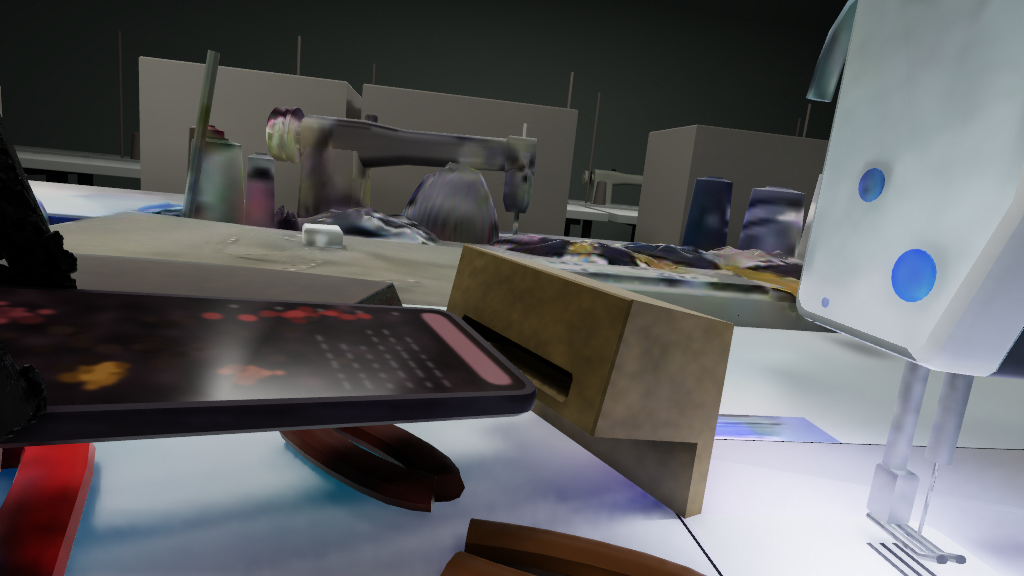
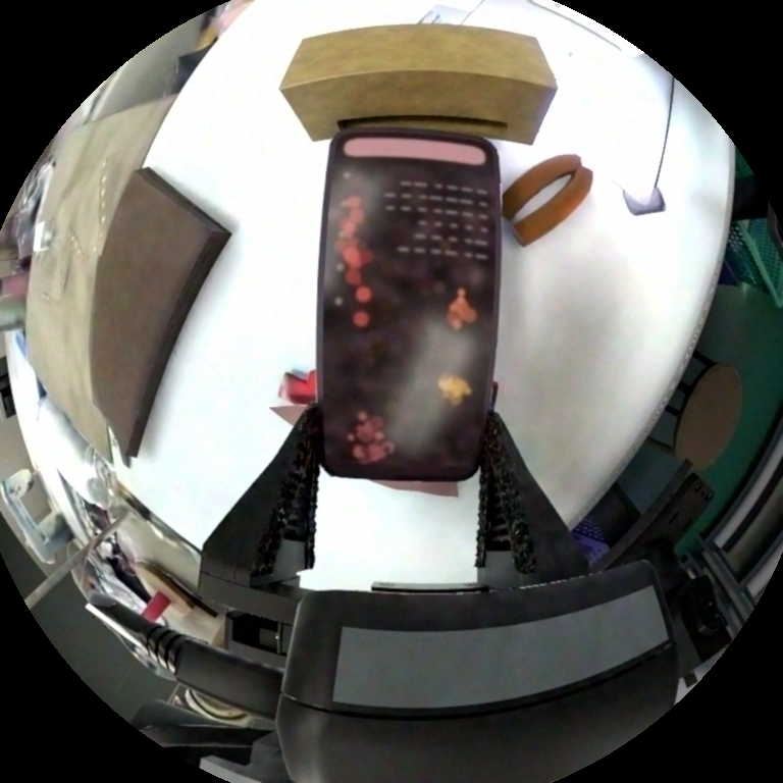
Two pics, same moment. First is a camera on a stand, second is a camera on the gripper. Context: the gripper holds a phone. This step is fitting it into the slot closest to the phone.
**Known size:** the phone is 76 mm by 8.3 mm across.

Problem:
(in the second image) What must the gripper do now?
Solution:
Swing the phone's back end 7 degrees toward the viewer, pivoting on its leading end. Twist it 7 degrees anticlockwise, as seen from its back end. Move the phone 3 mm to the right and 3 mm toward the viewer. Then slide it straight in.
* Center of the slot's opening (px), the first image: (506, 352)
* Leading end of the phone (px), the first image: (491, 355)
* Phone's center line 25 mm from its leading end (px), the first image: (429, 354)
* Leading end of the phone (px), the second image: (415, 131)
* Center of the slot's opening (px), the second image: (421, 122)
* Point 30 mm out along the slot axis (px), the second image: (420, 168)
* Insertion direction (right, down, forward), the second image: [0.06, -0.99, -0.13]
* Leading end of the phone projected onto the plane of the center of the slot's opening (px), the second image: (415, 125)
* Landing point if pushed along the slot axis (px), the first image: (501, 356)
